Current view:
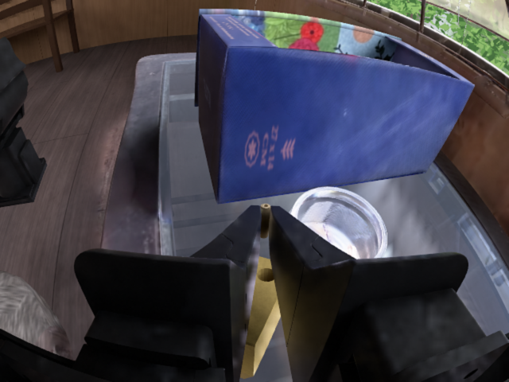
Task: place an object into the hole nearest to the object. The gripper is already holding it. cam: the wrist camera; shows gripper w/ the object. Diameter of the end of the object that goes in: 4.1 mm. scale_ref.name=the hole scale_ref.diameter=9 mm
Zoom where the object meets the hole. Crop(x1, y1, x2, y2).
crop(200, 160, 320, 280)
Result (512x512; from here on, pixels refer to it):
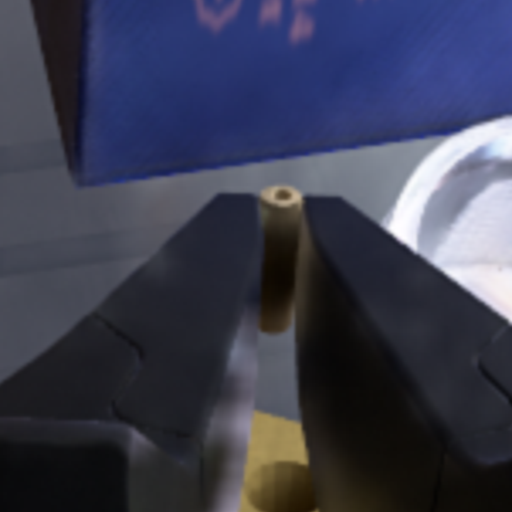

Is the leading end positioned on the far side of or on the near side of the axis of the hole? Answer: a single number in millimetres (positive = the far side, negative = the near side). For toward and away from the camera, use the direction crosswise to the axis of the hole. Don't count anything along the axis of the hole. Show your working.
Leading end at [272, 323], hole at [286, 489]
Gap along the axis ≈ 18.2 mm
Pushed straight in, it lands at [265, 452]
Its miss has a component of 35.4 px to the far side
Scale that way ≈ 6.16 px/mm
Offset = 35.4 / 6.16 = 5.7 mm
=> 5.7

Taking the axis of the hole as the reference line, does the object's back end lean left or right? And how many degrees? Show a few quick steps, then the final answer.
Leading end at [272, 323]
10 mm back along its center line: [278, 243]
If it were straight, that would be at [276, 242]
The difference has a component of 1.5 px right
At about 10.15 px/mm, that's 1.5 / 10.15 = 0.1 mm
Its back end leans asin(0.1 / 10) = 1° that way, so its leading end points left
=> Right, 1°
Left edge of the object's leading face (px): [252, 322]
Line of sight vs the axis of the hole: 45°
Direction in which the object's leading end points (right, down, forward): [-0.04, 0.89, 0.46]
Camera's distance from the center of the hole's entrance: 12.3 cm
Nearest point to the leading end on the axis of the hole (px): [295, 359]
